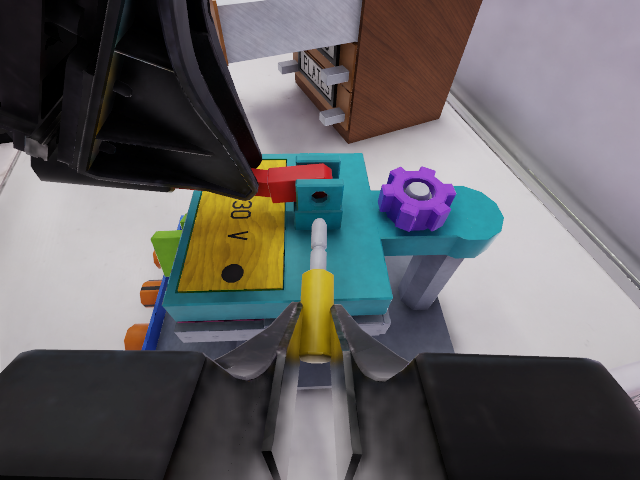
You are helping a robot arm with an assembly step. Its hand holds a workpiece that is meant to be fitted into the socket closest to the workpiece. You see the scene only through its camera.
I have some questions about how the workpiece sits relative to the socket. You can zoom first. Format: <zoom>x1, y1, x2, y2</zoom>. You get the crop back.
<zoom>240, 170, 380, 310</zoom>
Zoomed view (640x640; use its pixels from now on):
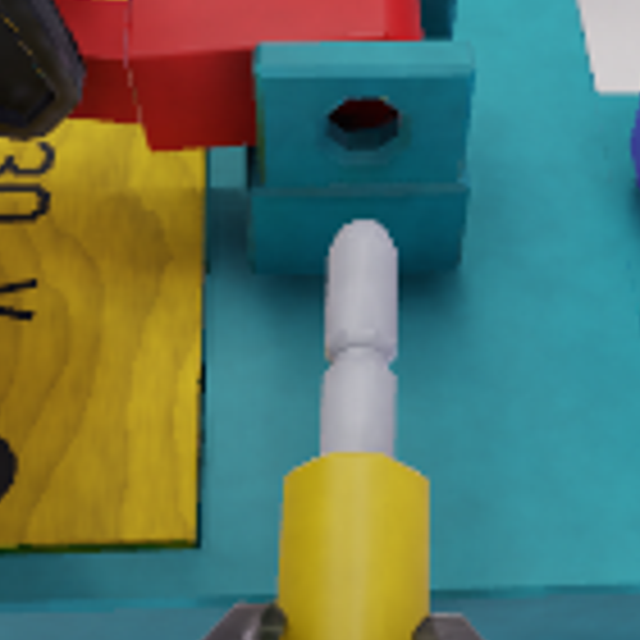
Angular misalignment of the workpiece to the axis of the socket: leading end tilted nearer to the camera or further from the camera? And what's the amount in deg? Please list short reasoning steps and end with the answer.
If it were straight, the workpiece would be seen about 50° from end-on
It's seen about 53° from end-on
Its tail end leans 53 - 50 = 3° further from the camera, so its leading end points nearer to the camera
=> Nearer, 3°
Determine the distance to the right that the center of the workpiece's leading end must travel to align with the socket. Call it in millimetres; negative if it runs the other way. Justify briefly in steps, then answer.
Leading end at x=363, y=231, socket at x=364, y=131
Gap along the axis ≈ 21.0 mm
Pushed straight in, it lands at x=358, y=106
Its miss has a component of 4.7 px to the left
Scale that way ≈ 7.7 px/mm
Offset = 4.7 / 7.7 = 0.6 mm
=> 0.6
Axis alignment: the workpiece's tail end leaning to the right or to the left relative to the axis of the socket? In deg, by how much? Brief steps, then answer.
Leading end at x=363, y=231
30 mm back along its center line: x=357, y=452
If it were straight, that would be at x=372, y=445
The difference has a component of 16.0 px to the left
At about 9.3 px/mm, that's 16.0 / 9.3 = 1.7 mm
Its tail end leans asin(1.7 / 30) = 3° that way, so its leading end points to the right
=> Left, 3°
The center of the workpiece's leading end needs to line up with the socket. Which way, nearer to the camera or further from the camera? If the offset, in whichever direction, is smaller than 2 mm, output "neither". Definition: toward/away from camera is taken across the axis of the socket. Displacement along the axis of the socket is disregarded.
Further
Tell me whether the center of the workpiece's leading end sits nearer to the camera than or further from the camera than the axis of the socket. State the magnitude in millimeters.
Nearer, 4.6 mm
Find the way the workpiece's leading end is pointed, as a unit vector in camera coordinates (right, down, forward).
[0.02, -0.83, 0.56]
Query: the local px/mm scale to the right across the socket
7.6
